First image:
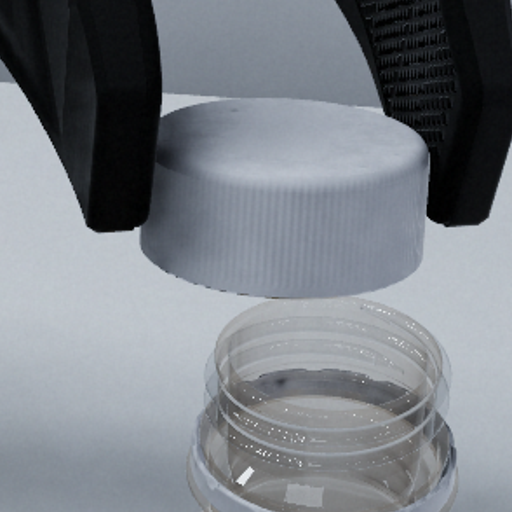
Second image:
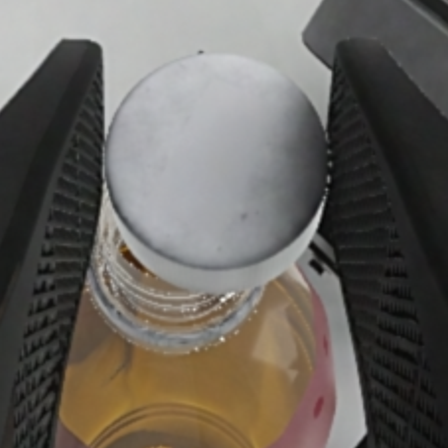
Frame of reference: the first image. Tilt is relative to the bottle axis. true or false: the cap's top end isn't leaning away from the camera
false

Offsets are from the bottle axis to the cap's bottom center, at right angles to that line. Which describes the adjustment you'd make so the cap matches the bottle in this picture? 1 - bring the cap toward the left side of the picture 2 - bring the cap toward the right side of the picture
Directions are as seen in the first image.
2
